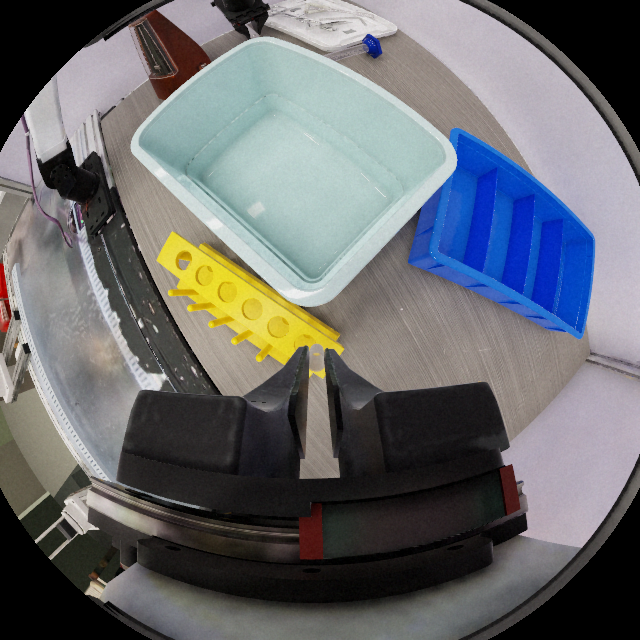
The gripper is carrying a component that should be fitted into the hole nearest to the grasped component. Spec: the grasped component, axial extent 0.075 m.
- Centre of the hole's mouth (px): (304, 345)
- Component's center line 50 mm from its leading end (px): (316, 356)
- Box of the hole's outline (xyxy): [294, 334, 315, 355]
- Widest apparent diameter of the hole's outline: 22 px
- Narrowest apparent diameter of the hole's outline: 21 px
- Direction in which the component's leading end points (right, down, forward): [-0.01, 0.02, 1.00]
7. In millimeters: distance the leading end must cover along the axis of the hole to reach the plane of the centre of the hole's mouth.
Unclear when looking along the axis: about 3 to 29 mm. A side view would settle it.
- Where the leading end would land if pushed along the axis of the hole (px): (317, 343)
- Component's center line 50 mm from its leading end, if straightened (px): (315, 365)
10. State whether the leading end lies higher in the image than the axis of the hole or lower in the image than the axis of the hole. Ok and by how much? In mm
Higher, 1.5 mm
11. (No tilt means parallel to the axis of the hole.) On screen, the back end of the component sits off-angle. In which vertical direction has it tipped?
Up
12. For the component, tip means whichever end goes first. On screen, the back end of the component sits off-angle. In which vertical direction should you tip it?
Down
